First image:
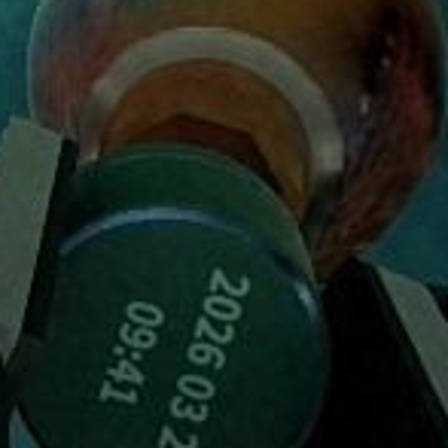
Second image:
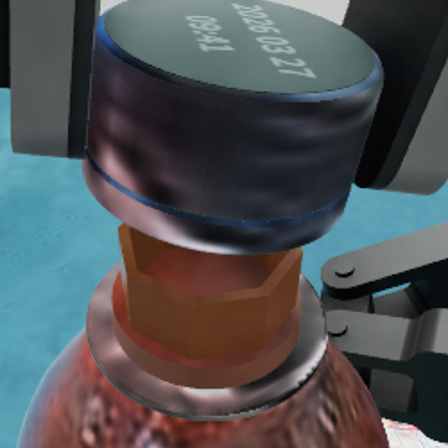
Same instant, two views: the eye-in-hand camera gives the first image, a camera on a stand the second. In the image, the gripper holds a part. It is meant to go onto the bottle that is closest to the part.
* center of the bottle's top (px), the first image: [192, 201]
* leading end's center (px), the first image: [164, 281]
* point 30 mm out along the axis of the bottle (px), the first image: [154, 338]
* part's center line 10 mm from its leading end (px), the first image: [165, 331]
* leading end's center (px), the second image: [213, 173]
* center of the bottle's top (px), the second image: [207, 238]
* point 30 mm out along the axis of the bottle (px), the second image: [216, 1]
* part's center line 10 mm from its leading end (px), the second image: [228, 89]
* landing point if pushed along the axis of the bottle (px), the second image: [209, 258]
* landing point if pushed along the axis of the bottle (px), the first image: [178, 230]
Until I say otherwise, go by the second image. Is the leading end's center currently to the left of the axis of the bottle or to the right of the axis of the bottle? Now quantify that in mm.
0 mm
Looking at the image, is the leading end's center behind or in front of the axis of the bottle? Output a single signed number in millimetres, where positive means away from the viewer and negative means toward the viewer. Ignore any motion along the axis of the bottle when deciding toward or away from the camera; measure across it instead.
-4
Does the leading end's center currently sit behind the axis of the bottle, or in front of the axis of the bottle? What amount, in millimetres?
4 mm in front
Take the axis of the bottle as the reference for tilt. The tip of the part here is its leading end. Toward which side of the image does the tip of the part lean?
Left
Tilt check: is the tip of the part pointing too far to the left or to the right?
left
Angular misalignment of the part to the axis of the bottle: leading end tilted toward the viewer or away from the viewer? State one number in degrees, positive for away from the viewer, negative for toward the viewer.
-4
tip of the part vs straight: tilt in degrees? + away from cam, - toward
-4°
